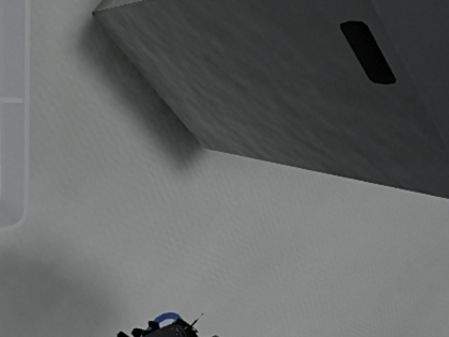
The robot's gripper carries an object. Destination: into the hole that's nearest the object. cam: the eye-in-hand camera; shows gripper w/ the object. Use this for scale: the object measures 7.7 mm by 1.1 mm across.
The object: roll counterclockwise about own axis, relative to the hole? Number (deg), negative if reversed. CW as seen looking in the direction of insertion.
-10
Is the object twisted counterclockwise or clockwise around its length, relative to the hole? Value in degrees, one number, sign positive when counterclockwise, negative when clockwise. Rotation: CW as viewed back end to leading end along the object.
-10
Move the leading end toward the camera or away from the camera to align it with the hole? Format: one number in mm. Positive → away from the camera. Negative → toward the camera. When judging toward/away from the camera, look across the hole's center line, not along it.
-11
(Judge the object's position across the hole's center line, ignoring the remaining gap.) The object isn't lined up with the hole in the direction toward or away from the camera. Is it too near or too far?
Too far
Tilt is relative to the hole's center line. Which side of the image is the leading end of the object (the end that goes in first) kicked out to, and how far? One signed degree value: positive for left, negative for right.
4°
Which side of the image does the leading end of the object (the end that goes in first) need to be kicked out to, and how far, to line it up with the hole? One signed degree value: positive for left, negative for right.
-4°
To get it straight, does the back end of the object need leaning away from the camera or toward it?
Toward the camera
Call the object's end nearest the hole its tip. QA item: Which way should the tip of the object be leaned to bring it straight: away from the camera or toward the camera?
The tip should be leaned 4° away from the camera.
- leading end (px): (178, 314)
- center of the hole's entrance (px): (368, 53)
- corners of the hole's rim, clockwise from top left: (336, 22), (364, 19), (399, 84), (371, 84)
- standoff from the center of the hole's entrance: 46 mm
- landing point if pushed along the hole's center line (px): (357, 95)
